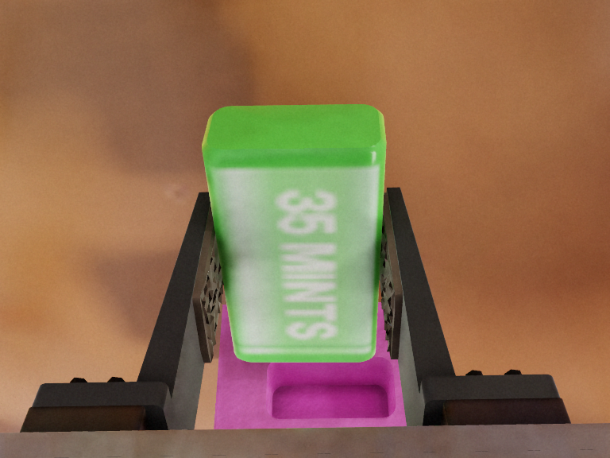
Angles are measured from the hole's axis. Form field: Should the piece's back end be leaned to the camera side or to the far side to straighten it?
The back end should be leaned 16.2° to the camera side.

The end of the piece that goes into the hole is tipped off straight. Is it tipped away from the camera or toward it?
toward

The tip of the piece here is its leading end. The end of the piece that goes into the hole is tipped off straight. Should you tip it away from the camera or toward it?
away

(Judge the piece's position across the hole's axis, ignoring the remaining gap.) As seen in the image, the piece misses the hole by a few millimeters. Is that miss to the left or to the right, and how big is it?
To the left, 8.4 mm

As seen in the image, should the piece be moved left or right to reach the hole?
Right

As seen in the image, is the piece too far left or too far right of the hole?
Too far left

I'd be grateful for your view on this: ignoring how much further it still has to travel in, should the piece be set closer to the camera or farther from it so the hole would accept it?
closer

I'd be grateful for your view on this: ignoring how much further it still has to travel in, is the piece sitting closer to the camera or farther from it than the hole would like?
farther

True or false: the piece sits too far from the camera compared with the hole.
True

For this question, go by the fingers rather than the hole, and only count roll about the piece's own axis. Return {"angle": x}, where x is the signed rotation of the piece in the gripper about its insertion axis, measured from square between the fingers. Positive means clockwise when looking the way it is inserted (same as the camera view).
{"angle": 1.5}

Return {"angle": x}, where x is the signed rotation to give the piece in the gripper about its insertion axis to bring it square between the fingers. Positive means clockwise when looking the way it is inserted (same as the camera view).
{"angle": -1.5}

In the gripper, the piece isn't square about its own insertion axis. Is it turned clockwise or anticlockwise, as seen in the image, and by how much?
clockwise, 1.5°
